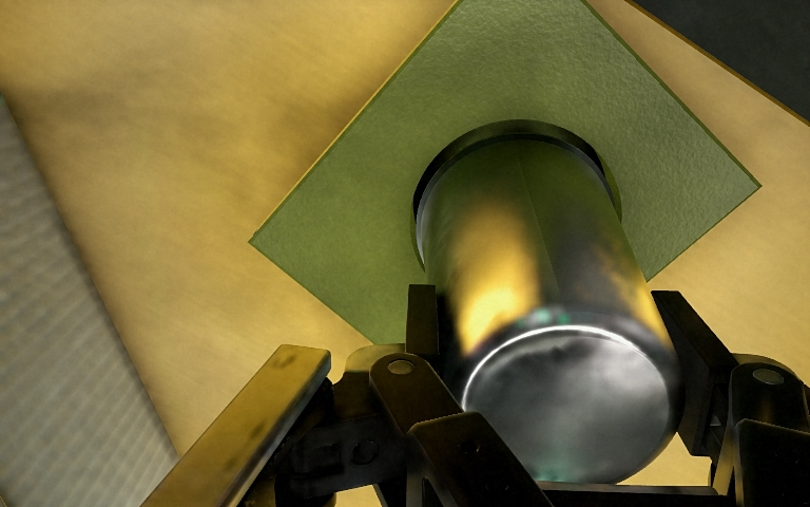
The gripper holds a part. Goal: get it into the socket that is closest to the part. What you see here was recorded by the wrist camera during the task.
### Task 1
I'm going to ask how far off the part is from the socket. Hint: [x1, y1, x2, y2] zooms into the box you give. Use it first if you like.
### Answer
[310, 20, 740, 450]
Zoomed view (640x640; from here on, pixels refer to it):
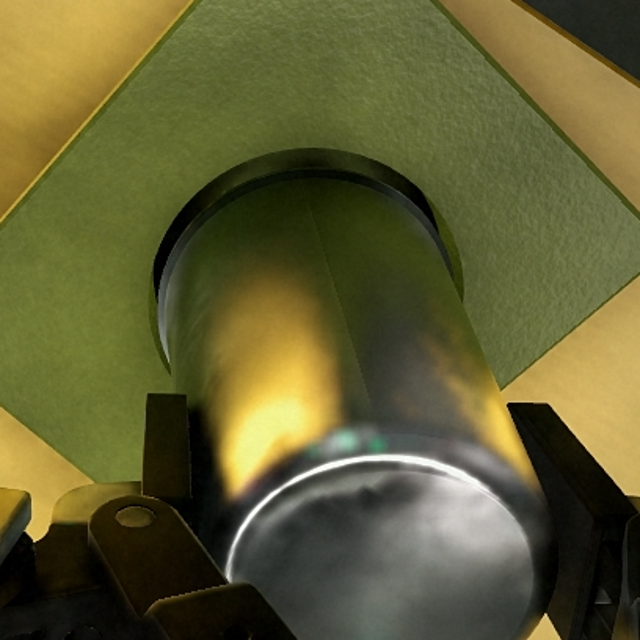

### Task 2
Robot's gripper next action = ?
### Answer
Tilt the part's back end 5° towards the camera, pivoting on its leading end. Then push it straight in.
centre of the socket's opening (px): (303, 304)
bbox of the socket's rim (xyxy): [148, 147, 462, 443]
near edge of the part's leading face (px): (268, 172)
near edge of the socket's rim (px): (264, 154)
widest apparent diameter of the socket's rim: 317 px
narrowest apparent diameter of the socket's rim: 292 px
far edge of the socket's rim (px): (339, 438)
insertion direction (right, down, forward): [0.06, -0.38, 0.92]
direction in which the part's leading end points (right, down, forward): [0.03, -0.46, 0.89]
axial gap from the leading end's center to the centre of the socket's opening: 3.6 mm
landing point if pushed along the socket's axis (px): (302, 303)
